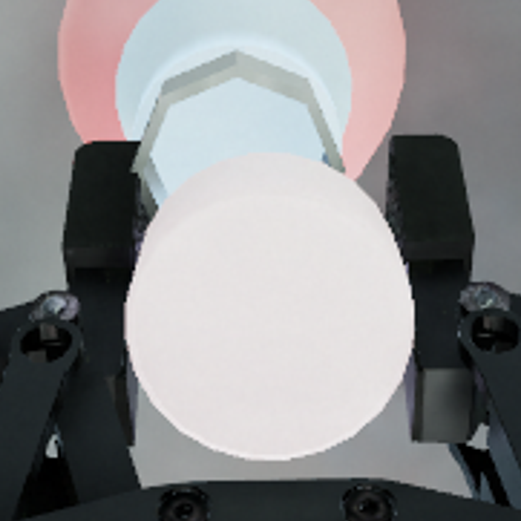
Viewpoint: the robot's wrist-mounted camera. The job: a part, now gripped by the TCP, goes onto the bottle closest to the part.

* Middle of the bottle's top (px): (237, 172)
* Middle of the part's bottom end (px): (268, 281)
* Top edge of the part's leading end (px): (268, 151)
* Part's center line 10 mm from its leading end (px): (269, 308)
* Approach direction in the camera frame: [-0.03, -0.20, 0.98]
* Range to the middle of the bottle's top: 16.6 cm
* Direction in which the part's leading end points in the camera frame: [0.00, -0.20, 0.98]

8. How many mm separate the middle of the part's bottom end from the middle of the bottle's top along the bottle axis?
Unclear when looking along the axis: about 0 to 13 mm. A look from the side would help.
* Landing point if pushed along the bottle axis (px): (267, 271)
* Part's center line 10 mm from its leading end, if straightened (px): (271, 308)
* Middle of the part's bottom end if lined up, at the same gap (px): (238, 180)

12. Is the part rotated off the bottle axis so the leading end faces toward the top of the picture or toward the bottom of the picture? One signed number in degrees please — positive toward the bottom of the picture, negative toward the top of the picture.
0

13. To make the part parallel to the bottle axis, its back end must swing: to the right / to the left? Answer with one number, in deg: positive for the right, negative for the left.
1

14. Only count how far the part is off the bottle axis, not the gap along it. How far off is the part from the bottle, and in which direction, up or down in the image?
11.8 mm down

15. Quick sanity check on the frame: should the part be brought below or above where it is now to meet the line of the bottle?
Above
